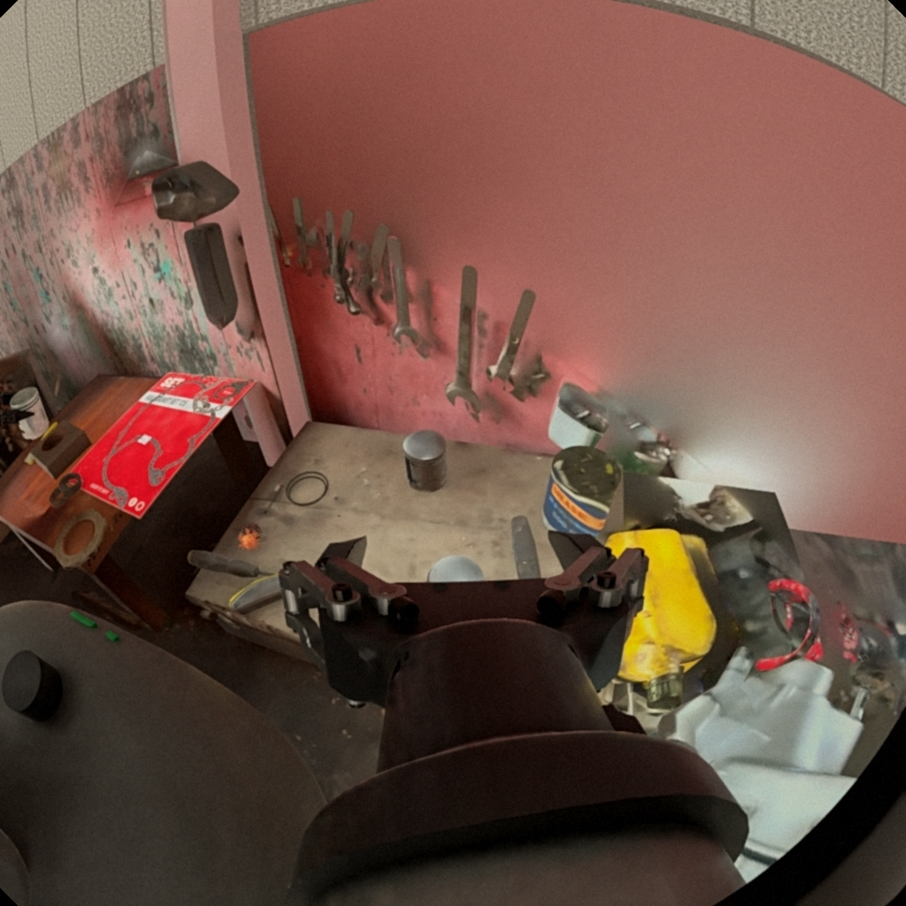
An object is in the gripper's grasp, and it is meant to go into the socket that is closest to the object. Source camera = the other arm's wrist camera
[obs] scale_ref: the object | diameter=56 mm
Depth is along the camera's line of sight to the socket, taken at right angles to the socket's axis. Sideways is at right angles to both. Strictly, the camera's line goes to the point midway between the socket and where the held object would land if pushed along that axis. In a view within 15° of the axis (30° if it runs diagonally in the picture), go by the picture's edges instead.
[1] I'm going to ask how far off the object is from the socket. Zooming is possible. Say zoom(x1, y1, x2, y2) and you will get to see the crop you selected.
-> zoom(0, 350, 110, 460)
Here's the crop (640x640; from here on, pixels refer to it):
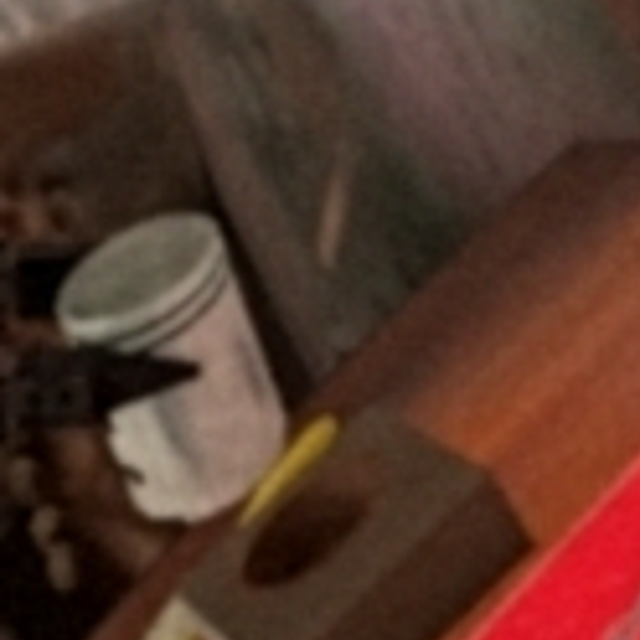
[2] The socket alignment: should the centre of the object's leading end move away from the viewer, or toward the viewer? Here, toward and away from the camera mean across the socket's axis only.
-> toward
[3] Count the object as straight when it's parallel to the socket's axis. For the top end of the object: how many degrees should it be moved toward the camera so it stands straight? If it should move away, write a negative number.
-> -8.1°
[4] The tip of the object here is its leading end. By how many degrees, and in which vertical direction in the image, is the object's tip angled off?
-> 8.9° down
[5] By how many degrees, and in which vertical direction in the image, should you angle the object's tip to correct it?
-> 8.9° up
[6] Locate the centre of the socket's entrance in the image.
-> (309, 524)
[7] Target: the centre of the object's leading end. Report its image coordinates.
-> (211, 462)
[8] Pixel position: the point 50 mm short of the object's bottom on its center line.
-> (157, 324)
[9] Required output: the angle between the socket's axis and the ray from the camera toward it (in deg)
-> 67.4°
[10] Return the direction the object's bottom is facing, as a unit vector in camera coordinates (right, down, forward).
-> [-0.18, 0.76, 0.62]
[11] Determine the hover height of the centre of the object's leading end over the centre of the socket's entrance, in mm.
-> 32.1 mm
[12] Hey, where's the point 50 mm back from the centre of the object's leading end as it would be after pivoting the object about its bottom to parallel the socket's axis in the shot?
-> (133, 330)
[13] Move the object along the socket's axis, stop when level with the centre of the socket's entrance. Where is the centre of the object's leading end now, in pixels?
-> (262, 543)
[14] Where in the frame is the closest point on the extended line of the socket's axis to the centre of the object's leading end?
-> (259, 442)
